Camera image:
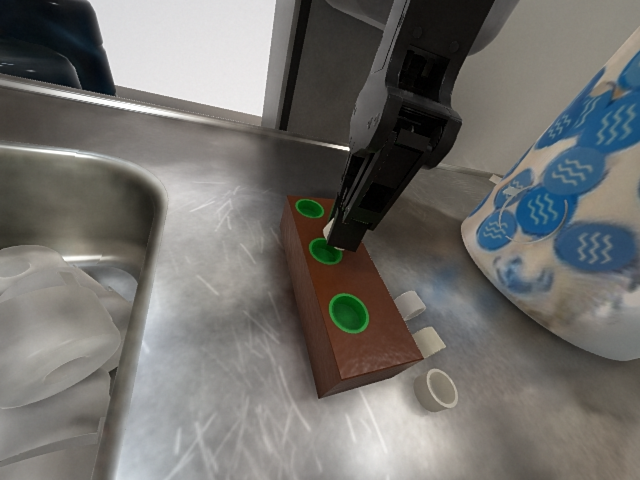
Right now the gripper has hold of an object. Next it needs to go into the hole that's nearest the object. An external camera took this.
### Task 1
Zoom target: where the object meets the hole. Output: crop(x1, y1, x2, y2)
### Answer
crop(280, 200, 380, 300)
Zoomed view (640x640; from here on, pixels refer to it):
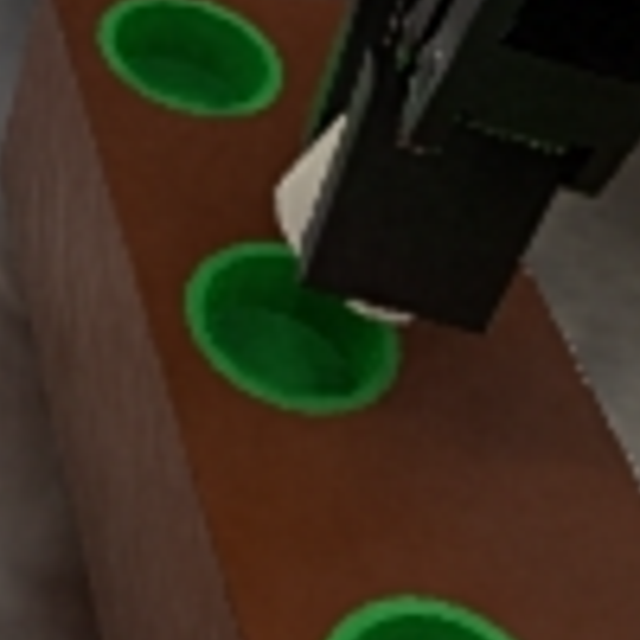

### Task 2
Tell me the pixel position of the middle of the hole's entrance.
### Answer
(294, 323)

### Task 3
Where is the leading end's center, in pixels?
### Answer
(345, 253)

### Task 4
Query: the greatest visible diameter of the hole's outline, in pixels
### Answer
192 px

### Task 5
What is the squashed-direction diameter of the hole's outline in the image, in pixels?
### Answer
131 px

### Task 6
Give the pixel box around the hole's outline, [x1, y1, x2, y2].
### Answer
[202, 254, 384, 399]

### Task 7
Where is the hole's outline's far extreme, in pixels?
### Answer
(322, 266)

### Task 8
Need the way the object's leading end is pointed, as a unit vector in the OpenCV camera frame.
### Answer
[-0.61, 0.65, 0.45]

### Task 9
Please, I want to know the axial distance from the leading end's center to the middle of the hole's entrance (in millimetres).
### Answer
8.8 mm

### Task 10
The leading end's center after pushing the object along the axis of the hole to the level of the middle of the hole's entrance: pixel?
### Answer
(316, 313)

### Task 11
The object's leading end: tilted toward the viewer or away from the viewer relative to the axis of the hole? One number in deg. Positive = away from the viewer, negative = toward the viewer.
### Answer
-14.4

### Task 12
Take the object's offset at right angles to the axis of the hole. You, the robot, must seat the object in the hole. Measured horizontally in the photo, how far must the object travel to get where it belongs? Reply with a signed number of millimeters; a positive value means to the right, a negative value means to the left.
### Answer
-1.6 mm

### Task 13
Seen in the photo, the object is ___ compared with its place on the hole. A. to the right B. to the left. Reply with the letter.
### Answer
A

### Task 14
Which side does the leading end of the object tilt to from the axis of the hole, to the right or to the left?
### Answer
left

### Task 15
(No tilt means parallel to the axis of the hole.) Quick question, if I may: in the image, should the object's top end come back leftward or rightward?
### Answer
It should come back 17.1° leftward.

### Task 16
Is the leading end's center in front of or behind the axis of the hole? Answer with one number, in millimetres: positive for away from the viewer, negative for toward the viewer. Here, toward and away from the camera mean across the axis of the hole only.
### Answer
+2.9
